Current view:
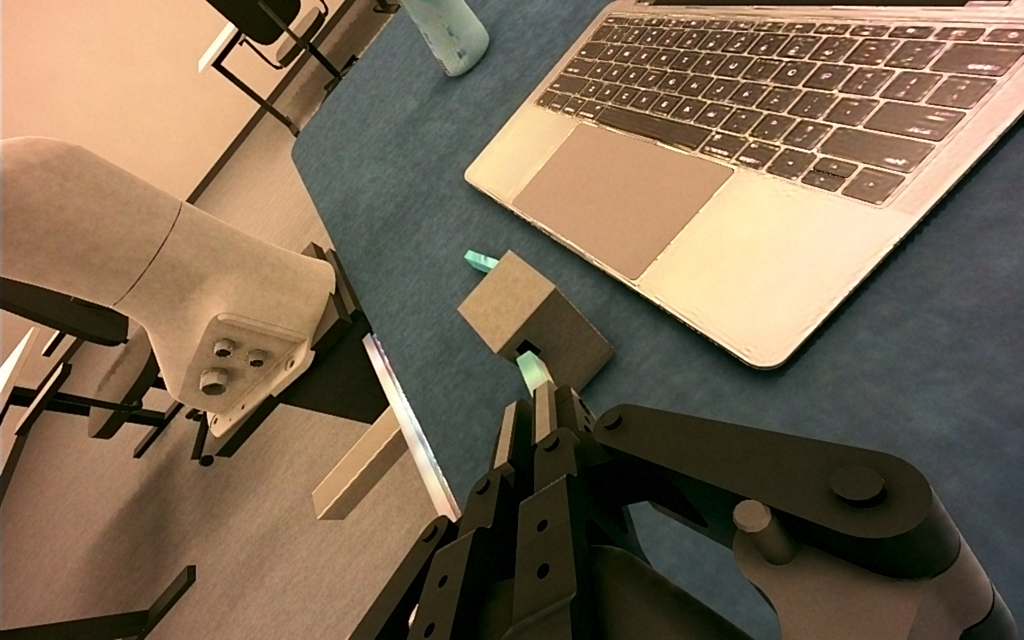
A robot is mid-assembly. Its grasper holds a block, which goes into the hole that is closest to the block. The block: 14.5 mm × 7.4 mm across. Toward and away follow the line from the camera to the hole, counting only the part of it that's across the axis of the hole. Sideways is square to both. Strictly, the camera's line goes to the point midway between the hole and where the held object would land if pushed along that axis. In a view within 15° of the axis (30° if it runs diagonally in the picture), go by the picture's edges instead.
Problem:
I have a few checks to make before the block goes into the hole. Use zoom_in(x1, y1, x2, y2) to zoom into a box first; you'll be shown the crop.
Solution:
zoom_in(470, 330, 570, 430)
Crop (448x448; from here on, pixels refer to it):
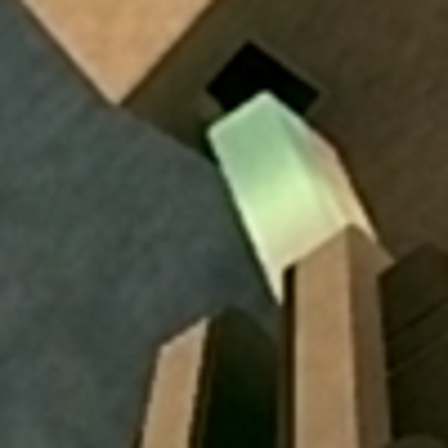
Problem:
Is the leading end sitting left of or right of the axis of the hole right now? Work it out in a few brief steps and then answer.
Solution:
Leading end at x=270, y=138, hole at x=257, y=99
Gap along the axis ≈ 5.3 mm
Pushed straight in, it lands at x=241, y=107
Its miss has a component of 16.8 px left
Scale that way ≈ 9.65 px/mm
Offset = 16.8 / 9.65 = 1.7 mm
=> Left
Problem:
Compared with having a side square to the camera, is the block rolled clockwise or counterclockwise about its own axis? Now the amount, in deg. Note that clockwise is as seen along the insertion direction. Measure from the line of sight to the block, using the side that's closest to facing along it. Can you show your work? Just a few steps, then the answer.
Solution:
Across its leading end, its midline runs from x=240, y=157 to x=300, y=118
Square to the camera, that would run from x=237, y=153 to x=303, y=123
So it's rolled about 16° counterclockwise
=> 16° counterclockwise
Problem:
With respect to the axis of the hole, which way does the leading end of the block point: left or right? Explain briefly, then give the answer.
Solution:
Leading end at x=270, y=138
10 mm back along its center line: x=305, y=215
If it were straight, that would be at x=328, y=200
The difference has a component of 27.4 px left
At about 10.26 px/mm, that's 27.4 / 10.26 = 2.7 mm
Its tail end leans asin(2.7 / 10) = 16° that way, so its leading end points right
=> Right
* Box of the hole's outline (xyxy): [187, 39, 322, 156]
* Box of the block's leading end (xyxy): [204, 88, 332, 184]
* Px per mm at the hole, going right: 9.6
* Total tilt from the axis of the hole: 16°
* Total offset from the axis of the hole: 2.0 mm
